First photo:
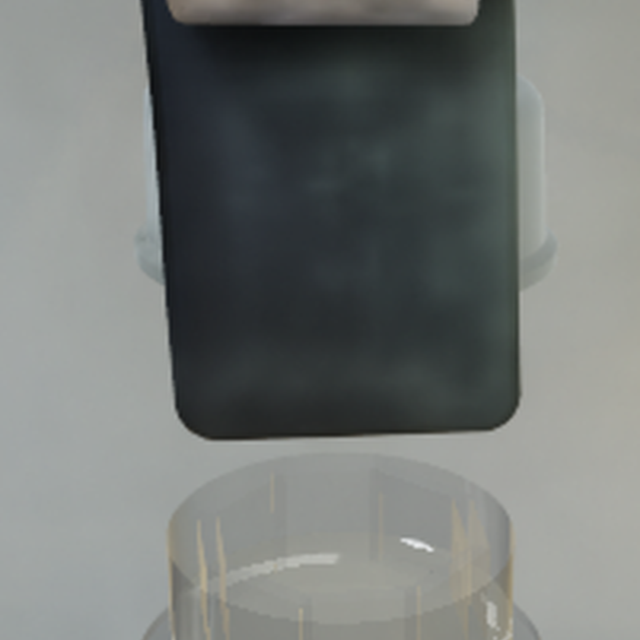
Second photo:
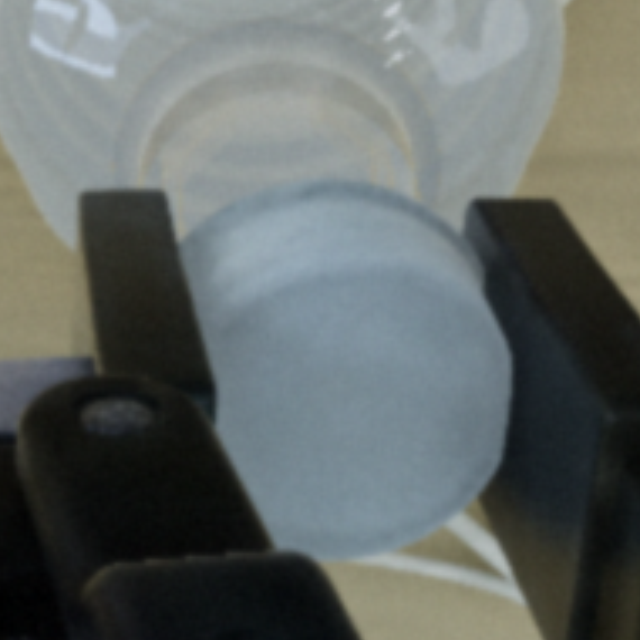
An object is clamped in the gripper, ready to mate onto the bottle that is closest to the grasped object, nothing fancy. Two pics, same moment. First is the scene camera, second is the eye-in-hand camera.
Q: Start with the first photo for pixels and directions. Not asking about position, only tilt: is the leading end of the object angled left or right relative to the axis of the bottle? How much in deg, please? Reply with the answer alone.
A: Right, 0.8 degrees
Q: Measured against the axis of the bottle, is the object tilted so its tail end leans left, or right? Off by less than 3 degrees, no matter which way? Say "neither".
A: neither
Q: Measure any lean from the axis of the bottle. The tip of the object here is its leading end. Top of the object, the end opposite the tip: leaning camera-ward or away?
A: Away
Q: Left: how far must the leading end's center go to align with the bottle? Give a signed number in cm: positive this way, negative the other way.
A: 0.1
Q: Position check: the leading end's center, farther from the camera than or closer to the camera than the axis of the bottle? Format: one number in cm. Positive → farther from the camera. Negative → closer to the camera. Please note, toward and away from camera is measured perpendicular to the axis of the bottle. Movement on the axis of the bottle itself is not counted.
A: 0.2
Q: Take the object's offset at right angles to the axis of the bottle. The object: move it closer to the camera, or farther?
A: Closer
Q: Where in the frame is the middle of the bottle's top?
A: [342, 528]
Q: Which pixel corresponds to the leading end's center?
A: [349, 255]
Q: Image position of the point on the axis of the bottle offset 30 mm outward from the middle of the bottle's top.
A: [339, 138]
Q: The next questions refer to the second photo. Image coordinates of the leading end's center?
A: [314, 342]
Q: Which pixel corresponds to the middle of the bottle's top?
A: [278, 224]
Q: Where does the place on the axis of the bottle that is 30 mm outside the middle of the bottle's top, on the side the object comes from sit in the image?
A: [289, 391]
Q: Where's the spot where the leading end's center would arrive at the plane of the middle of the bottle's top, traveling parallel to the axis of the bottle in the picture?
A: [304, 232]
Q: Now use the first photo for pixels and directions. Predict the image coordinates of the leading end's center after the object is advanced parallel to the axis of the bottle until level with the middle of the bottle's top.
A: [351, 512]
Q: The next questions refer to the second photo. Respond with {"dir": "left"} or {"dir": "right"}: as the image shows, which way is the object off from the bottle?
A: {"dir": "right"}
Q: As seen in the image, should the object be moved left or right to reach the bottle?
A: Left
